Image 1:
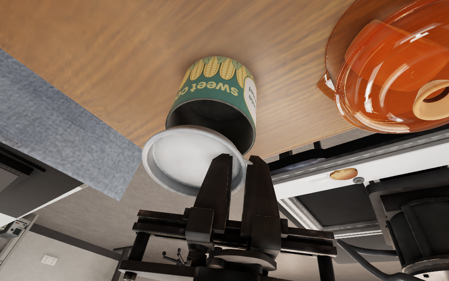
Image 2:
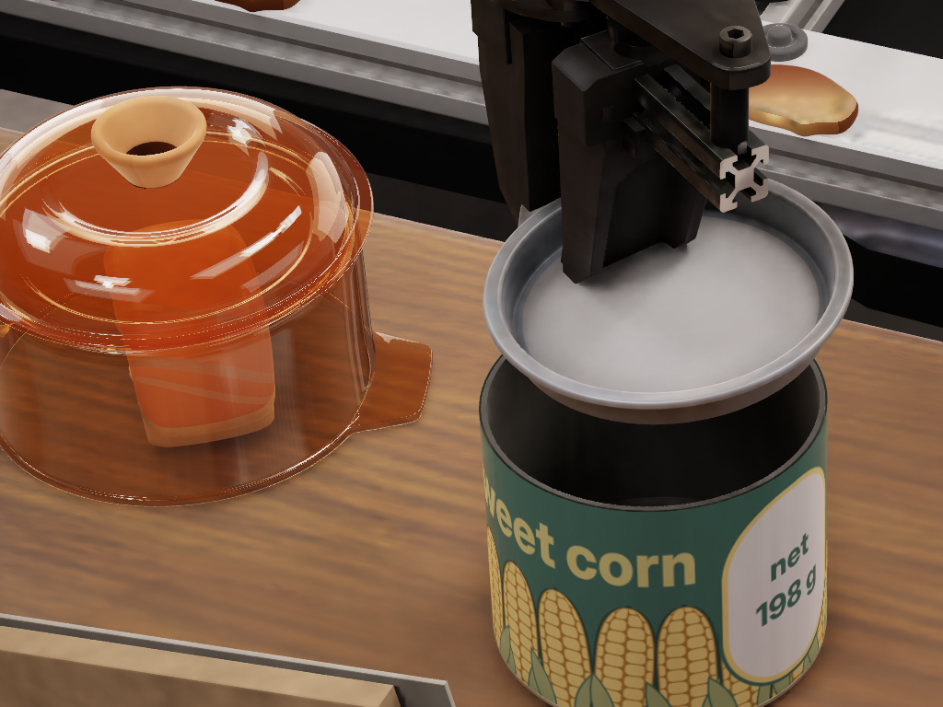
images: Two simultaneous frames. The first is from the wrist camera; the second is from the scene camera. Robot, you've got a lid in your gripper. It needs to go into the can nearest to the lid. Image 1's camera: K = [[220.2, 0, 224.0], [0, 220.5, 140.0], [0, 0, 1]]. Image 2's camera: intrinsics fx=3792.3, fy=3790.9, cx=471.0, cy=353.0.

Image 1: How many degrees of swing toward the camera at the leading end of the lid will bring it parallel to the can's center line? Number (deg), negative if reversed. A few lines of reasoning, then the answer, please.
If it were straight, the lid would be seen about 54° from end-on
It's seen about 50° from end-on
Its tail end leans 54 - 50 = 4° toward the camera, so its leading end points away from the camera
Answer: 4

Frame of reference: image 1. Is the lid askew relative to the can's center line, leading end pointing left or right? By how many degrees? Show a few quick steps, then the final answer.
Leading end at [196, 160]
10 mm back along its center line: [193, 171]
If it were straight, that would be at [193, 172]
The difference has a component of 0.5 px left
At about 1.61 px/mm, that's 0.5 / 1.61 = 0.3 mm
Its tail end leans asin(0.3 / 10) = 2° that way, so its leading end points right
Answer: right, 2°

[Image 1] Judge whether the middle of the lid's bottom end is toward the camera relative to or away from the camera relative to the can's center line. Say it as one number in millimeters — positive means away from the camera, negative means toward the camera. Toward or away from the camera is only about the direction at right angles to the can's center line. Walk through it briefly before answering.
Image 1: leading end at [196, 160], can at [210, 134]
Image 2: leading end at [671, 316], can at [653, 400]
Let g be the gap along the axis, d the offset away from image 1's camera, and s the offset to the right in image 1
s ≈ -5.0 mm
In image 1 it looks 18.1 mm out along the axis: 0.73 g + 0.68 d + 0.01 s = 18.1
In image 2 it looks 3.7 mm across the axis (right is positive): 0.95 d - 0.3 s = 3.7
Solving: g = 22.7 mm, d = 2.3 mm
Answer: 2.3

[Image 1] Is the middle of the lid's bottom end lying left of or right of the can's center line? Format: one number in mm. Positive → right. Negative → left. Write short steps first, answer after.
Leading end at [196, 160], can at [210, 134]
Gap along the axis ≈ 22.6 mm
Pushed straight in, it lands at [202, 135]
Its miss has a component of 7.0 px left
Scale that way ≈ 1.39 px/mm
Offset = 7.0 / 1.39 = 5.0 mm
Answer: -5.0
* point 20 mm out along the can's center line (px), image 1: [205, 156]
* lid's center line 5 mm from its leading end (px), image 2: [668, 295]
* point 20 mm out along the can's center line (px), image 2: [650, 314]
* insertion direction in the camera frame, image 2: [0.05, 0.79, 0.61]
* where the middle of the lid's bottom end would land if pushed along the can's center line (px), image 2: [673, 413]

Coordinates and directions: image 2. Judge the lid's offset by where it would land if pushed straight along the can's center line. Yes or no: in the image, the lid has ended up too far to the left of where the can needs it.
No

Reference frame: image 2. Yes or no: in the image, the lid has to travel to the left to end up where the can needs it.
Yes
